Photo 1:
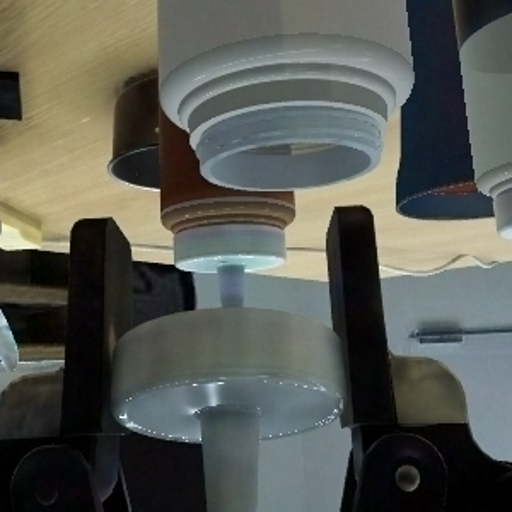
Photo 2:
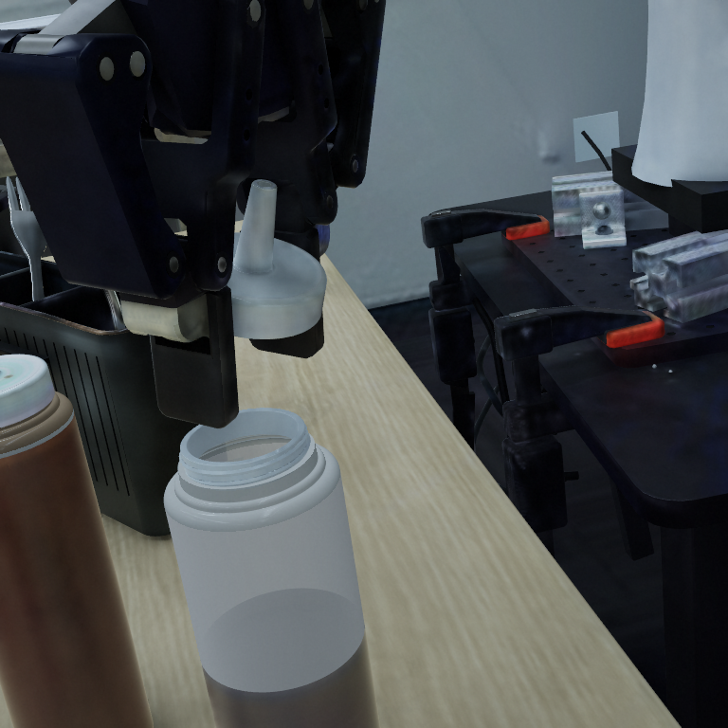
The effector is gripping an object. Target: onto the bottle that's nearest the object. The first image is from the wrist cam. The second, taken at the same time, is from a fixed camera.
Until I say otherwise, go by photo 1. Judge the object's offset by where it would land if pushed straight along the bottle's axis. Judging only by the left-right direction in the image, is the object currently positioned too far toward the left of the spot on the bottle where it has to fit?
Yes

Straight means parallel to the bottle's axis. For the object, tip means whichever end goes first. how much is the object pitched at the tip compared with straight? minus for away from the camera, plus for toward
-20.4°

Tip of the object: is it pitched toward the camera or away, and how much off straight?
Away, 20.4°

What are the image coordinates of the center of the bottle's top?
(289, 169)

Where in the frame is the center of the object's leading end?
(228, 354)

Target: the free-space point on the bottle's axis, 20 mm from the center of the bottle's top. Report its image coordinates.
(296, 274)

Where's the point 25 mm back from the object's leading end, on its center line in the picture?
(231, 508)

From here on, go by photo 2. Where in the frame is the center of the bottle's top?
(242, 434)

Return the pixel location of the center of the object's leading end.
(247, 300)

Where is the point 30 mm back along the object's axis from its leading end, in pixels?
(263, 196)

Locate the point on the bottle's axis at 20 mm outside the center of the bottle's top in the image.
(229, 366)

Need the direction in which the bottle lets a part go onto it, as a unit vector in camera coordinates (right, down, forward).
[0.13, 0.92, 0.38]

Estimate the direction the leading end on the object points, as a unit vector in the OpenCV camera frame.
[-0.19, 0.84, 0.51]

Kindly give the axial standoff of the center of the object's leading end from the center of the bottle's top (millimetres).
33 mm

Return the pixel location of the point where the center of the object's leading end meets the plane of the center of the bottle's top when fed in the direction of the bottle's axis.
(268, 413)

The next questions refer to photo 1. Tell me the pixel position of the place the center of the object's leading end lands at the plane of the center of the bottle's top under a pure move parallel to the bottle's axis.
(221, 171)

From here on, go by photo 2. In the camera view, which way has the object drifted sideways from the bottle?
To the right
